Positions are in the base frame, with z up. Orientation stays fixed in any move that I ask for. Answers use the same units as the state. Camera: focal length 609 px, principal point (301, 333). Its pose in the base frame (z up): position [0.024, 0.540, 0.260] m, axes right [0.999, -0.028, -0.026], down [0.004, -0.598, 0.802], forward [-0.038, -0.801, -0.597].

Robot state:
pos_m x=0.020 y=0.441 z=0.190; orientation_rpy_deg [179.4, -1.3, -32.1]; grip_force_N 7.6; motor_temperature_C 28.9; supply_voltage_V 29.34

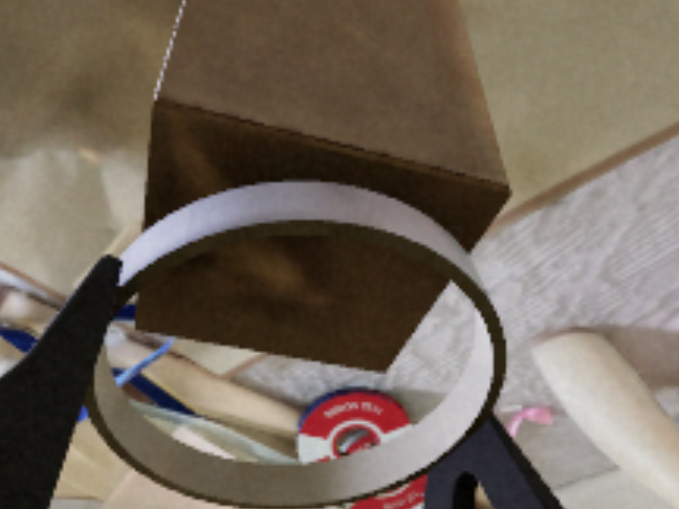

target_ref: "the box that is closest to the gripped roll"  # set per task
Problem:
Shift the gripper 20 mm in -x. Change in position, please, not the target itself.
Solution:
x=-0.020 y=0.000 z=0.000
